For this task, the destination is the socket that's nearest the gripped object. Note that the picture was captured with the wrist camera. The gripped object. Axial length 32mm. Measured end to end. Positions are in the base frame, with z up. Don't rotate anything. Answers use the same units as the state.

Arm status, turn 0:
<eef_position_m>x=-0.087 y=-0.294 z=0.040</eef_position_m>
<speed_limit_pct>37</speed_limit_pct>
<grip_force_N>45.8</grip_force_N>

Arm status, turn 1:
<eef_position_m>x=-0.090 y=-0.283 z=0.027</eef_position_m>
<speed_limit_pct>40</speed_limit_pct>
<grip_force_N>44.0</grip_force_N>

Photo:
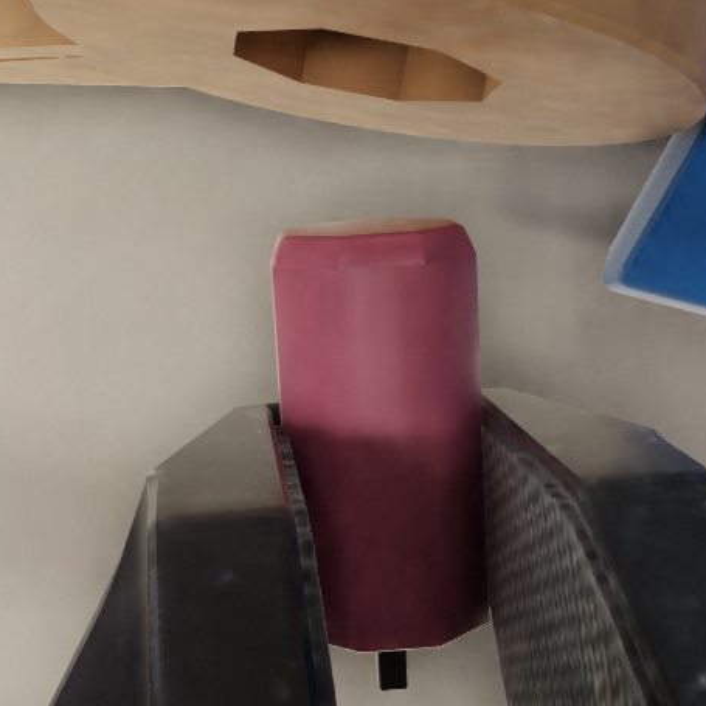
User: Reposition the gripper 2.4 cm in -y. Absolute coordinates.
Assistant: x=-0.090 y=-0.307 z=0.027
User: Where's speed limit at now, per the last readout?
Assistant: 40%
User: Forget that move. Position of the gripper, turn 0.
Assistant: x=-0.087 y=-0.294 z=0.040
